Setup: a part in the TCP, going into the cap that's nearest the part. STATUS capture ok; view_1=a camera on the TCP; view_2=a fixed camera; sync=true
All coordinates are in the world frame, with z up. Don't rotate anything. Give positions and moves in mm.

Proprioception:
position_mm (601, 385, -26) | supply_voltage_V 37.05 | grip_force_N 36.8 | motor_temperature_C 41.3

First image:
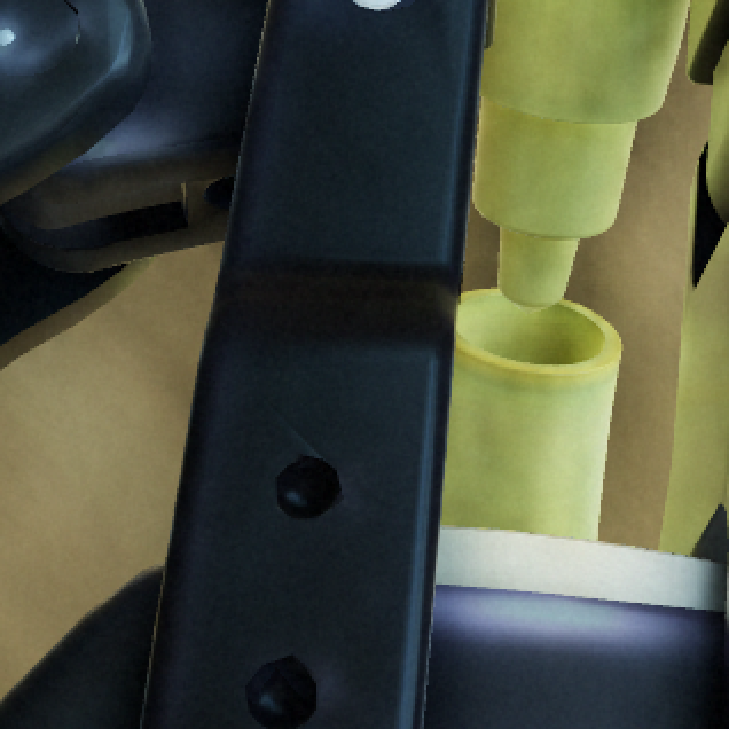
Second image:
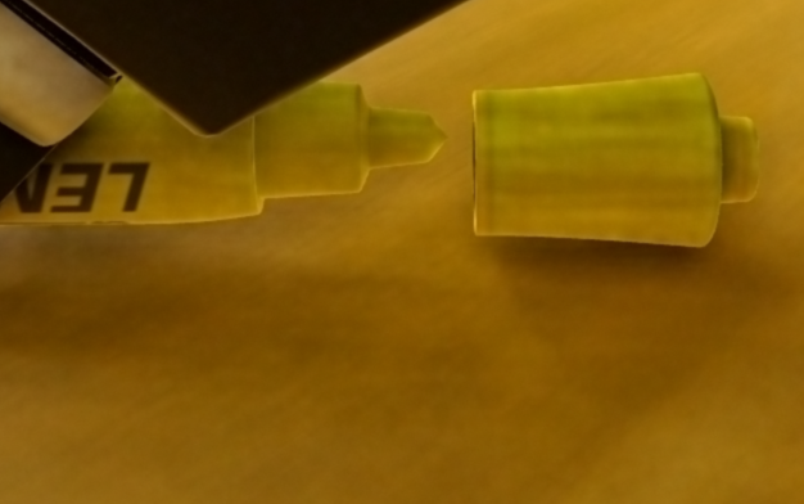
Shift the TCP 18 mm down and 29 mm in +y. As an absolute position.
(601, 414, -44)
